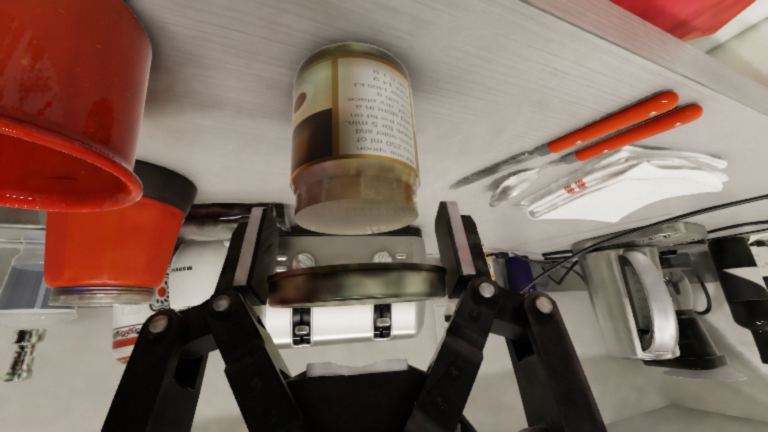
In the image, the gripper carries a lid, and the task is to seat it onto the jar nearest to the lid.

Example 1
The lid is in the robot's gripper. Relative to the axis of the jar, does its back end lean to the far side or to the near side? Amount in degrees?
Far side, 1 degree
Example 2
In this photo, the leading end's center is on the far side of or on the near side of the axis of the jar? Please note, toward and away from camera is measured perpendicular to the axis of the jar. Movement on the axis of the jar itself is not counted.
Near side
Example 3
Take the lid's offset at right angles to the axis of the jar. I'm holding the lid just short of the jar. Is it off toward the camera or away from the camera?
It's off toward the camera.
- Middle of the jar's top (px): [357, 219]
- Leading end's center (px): [358, 275]
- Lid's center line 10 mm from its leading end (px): [359, 299]
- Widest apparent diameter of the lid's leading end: 180 px
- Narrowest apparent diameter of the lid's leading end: 21 px
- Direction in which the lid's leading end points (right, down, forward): [-0.06, -0.96, 0.29]
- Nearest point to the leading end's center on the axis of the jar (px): [359, 282]
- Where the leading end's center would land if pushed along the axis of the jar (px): [356, 201]
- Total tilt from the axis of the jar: 1 degree
